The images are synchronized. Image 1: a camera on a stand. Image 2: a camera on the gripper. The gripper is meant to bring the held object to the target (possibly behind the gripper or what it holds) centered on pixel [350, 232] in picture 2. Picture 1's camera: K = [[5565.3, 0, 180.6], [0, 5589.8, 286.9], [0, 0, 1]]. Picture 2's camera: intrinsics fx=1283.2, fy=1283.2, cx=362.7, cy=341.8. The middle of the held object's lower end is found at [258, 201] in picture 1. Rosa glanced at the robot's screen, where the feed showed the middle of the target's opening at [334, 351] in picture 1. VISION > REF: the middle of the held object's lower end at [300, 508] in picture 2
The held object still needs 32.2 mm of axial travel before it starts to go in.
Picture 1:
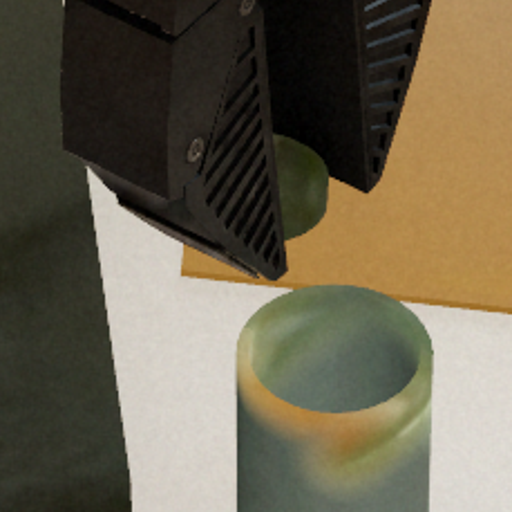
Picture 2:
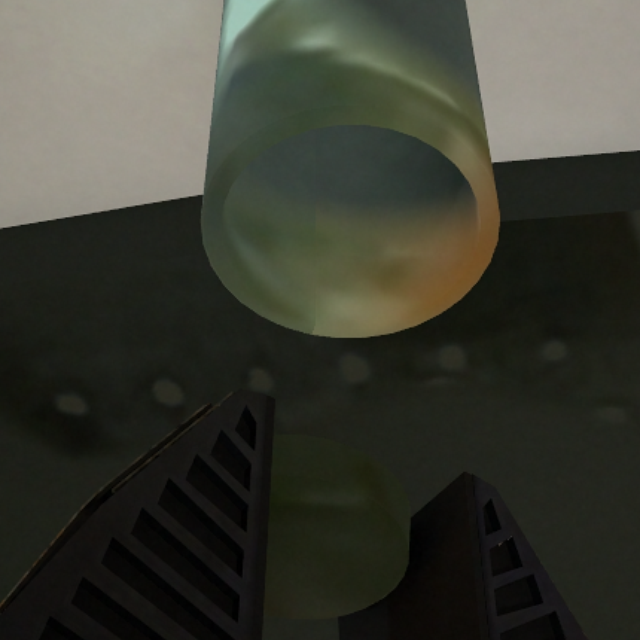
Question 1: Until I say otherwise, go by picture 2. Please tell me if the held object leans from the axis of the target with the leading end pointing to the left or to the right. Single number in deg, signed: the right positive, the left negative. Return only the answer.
+5

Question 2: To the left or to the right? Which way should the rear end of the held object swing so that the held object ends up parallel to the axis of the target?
right

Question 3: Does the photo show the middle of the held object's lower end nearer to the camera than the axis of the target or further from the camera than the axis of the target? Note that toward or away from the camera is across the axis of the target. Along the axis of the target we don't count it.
further

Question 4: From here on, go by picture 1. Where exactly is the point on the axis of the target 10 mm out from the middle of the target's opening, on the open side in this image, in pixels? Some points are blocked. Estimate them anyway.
[335, 314]

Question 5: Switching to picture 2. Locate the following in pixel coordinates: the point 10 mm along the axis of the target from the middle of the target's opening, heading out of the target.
[352, 285]

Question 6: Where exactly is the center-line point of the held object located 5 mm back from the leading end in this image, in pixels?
[295, 541]

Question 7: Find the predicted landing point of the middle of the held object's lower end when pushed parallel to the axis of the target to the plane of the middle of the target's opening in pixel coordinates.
[302, 319]

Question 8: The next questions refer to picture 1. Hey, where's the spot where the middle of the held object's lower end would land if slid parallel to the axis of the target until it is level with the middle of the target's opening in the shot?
[259, 323]
